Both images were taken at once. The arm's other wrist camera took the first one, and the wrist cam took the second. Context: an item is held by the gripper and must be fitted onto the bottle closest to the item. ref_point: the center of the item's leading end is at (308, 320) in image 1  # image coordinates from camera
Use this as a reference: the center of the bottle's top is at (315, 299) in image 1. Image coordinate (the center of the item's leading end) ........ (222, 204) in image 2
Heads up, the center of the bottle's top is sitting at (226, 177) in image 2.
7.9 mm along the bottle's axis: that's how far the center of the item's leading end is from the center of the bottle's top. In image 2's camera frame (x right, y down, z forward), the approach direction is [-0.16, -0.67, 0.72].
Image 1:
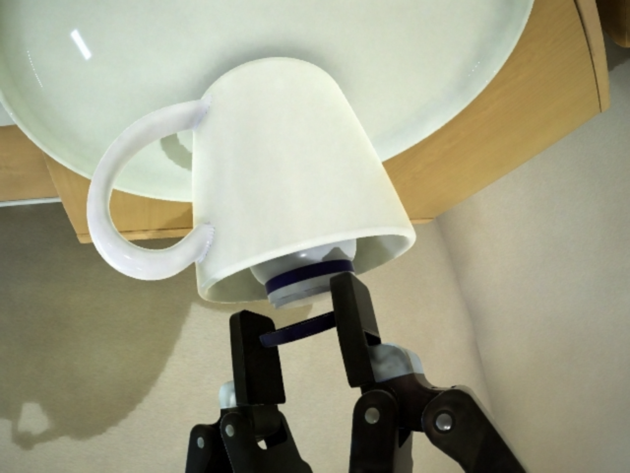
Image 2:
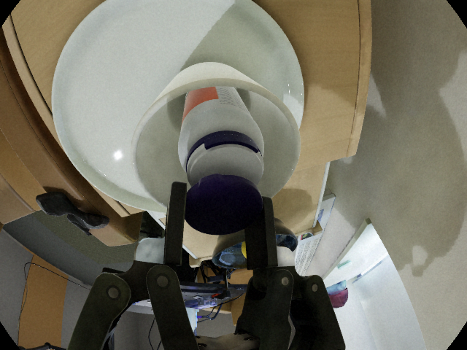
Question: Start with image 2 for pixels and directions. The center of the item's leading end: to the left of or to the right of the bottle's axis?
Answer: left
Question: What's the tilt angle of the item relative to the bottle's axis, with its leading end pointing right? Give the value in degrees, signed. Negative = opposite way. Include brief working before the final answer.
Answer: Leading end at (222, 204)
10 mm back along its center line: (224, 220)
If it were straight, that would be at (224, 222)
The difference has a component of 0.2 px right
At about 2.23 px/mm, that's 0.2 / 2.23 = 0.1 mm
Its rear end leans asin(0.1 / 10) = 1° that way, so its leading end points left
=> -1
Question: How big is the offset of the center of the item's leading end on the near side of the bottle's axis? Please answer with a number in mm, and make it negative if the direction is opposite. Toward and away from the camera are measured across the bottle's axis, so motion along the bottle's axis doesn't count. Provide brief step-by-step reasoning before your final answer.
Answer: Image 2: leading end at (222, 204), bottle at (226, 177)
Image 1: leading end at (308, 320), bottle at (315, 299)
Let g be the gap along the axis, d the offset away from image 2's camera, and s the offset to the right in image 2
s ≈ -4.5 mm
In image 2 it looks 12.5 mm out along the axis: 0.7 g + 0.72 d + 0.03 s = 12.5
In image 1 it looks 7.0 mm out along the axis: 1.0 g - 0.06 d + 0.07 s = 7.0
Solving: g = 7.9 mm, d = 9.9 mm
=> -9.9
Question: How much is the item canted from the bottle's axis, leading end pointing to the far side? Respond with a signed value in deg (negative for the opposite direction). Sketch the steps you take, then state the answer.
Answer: If it were straight, the item would be seen about 52° from end-on
It's seen about 47° from end-on
Its rear end leans 52 - 47 = 5° to the near side, so its leading end points to the far side
=> 5
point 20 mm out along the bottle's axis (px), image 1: (328, 345)
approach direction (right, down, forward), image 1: [-0.27, -0.92, 0.30]
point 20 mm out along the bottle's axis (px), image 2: (233, 211)
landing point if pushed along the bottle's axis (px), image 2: (220, 192)
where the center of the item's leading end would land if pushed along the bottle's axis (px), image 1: (302, 300)
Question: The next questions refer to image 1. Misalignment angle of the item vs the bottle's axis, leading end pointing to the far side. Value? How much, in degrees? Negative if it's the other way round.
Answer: -3
